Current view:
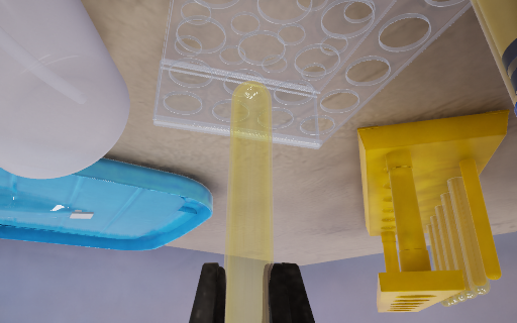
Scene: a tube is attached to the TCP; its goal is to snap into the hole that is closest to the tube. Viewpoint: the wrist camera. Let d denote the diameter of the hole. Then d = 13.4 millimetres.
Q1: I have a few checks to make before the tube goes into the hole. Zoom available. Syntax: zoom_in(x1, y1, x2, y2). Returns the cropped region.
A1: zoom_in(120, 0, 370, 250)
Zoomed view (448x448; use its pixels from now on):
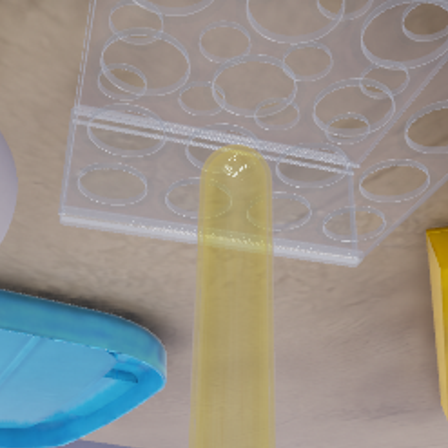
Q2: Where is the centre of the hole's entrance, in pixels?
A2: x=254, y=90
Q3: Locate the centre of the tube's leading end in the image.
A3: x=236, y=151
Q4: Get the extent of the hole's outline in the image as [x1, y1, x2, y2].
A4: [213, 62, 295, 116]
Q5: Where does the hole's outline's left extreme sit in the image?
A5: x=213, y=90
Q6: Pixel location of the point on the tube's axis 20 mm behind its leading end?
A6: x=234, y=260
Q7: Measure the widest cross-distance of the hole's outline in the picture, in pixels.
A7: 81
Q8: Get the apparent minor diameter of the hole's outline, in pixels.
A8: 54
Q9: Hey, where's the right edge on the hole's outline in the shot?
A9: x=295, y=90
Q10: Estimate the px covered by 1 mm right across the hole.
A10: 6.0
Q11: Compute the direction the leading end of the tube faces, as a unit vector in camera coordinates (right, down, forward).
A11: [0.01, -0.91, 0.42]
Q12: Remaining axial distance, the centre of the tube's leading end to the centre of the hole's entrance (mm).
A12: 10.6 mm
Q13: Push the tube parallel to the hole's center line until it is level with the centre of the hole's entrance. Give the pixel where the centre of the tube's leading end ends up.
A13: x=237, y=98
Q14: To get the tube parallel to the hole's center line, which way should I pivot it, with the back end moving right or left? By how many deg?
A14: 0°
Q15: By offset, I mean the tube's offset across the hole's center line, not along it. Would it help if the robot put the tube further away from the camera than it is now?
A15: No
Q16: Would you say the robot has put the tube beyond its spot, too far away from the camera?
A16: Yes
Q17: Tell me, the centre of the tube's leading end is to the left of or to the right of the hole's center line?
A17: left
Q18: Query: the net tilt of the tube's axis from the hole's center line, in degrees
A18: 1
